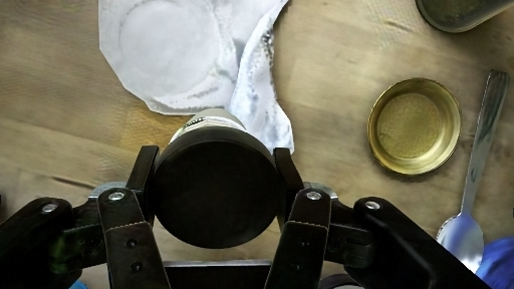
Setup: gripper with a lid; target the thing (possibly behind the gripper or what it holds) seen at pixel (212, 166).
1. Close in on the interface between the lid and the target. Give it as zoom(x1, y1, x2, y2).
zoom(110, 59, 340, 289)
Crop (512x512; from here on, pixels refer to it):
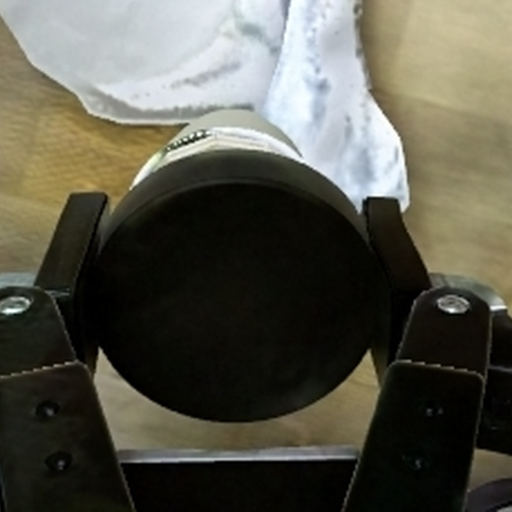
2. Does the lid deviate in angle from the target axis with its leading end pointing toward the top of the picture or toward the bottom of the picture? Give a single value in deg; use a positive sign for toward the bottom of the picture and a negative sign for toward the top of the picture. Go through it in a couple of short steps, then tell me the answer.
Leading end at (237, 271)
10 mm back along its center line: (237, 300)
If it were straight, that would be at (237, 285)
The difference has a component of 16.6 px toward the bottom of the picture
At about 5.56 px/mm, that's 16.6 / 5.56 = 3.0 mm
Its rear end leans asin(3.0 / 10) = 17° that way, so its leading end points toward the top of the picture
Answer: -17
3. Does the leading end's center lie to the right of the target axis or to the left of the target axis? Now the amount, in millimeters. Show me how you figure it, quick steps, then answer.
Leading end at (237, 271), target at (227, 239)
Gap along the axis ≈ 30.5 mm
Pushed straight on, it lands at (236, 240)
Its miss has a component of 9.2 px right
Scale that way ≈ 4.56 px/mm
Offset = 9.2 / 4.56 = 2.0 mm
Answer: Right, 2.0 mm
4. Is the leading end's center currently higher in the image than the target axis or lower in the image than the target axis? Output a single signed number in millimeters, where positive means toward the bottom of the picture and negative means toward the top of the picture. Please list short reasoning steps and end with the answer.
Leading end at (237, 271), target at (227, 239)
Gap along the axis ≈ 30.5 mm
Pushed straight on, it lands at (236, 240)
Its miss has a component of 1.5 px toward the bottom of the picture
Scale that way ≈ 4.46 px/mm
Offset = 1.5 / 4.46 = 0.3 mm
Answer: 0.3
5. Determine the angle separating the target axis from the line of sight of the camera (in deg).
11°
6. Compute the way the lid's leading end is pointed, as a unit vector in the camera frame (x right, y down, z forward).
[-0.09, -0.43, 0.90]
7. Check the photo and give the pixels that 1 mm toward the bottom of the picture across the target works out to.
4.5
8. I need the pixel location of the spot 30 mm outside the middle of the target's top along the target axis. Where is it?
(226, 269)
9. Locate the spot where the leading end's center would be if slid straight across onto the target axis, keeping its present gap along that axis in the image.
(226, 270)
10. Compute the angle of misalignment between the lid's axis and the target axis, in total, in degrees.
17°
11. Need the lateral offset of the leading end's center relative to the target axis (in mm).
2.0 mm
